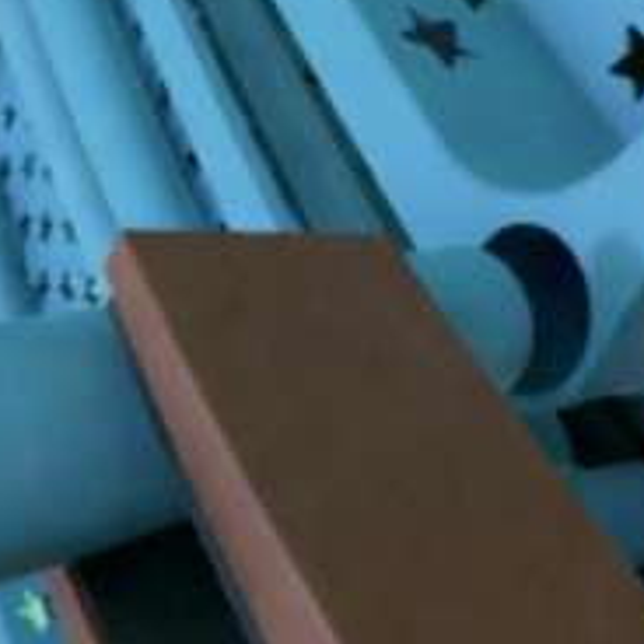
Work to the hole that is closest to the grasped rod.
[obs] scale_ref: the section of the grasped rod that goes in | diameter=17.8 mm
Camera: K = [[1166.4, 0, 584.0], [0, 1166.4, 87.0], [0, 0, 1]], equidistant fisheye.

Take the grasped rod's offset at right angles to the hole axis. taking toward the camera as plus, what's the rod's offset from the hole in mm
-4.0 mm

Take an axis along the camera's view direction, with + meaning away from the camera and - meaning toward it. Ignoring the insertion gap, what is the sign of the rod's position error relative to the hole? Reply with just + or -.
+

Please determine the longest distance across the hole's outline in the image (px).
174 px

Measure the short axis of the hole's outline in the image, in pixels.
125 px

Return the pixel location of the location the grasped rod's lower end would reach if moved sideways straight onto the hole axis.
[499, 311]

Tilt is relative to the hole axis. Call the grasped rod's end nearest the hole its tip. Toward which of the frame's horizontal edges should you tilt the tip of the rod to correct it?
Toward the bottom edge

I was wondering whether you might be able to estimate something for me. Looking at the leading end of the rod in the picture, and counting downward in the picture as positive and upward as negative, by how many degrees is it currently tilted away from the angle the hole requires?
-8°

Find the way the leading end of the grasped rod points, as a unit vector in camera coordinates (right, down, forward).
[0.54, -0.03, 0.84]

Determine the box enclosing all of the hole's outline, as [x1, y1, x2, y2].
[462, 224, 588, 396]

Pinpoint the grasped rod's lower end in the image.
[474, 320]

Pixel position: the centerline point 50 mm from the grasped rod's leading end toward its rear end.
[96, 426]

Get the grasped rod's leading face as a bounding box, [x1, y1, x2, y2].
[415, 242, 539, 396]

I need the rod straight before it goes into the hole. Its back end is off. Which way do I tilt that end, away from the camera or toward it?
Away from the camera.

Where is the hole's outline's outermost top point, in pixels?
[516, 223]

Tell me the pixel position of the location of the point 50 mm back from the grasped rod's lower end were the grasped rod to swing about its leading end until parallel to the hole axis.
[54, 336]
